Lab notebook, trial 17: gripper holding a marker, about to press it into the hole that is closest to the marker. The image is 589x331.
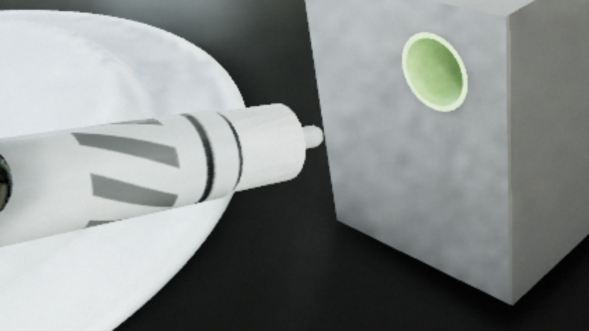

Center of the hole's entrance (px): (433, 72)
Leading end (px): (320, 135)
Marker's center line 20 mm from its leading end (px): (204, 155)
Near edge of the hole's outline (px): (456, 59)
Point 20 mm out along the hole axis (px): (352, 120)
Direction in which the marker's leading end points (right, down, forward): [0.73, -0.15, 0.66]
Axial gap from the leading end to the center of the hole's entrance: 27.6 mm
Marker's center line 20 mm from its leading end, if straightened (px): (213, 197)
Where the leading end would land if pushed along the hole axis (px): (438, 67)
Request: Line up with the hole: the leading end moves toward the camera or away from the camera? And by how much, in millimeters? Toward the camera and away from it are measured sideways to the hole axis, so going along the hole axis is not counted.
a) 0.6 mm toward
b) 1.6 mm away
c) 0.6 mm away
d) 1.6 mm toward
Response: b
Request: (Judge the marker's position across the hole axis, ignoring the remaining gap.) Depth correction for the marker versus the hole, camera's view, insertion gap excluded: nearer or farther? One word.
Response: farther
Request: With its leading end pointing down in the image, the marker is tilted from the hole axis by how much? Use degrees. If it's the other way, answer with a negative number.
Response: +15.3
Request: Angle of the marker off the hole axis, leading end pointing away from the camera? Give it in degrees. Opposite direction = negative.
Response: +6.9
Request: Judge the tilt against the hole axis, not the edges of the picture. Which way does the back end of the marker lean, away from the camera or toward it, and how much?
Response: Toward the camera, 6.9 degrees.
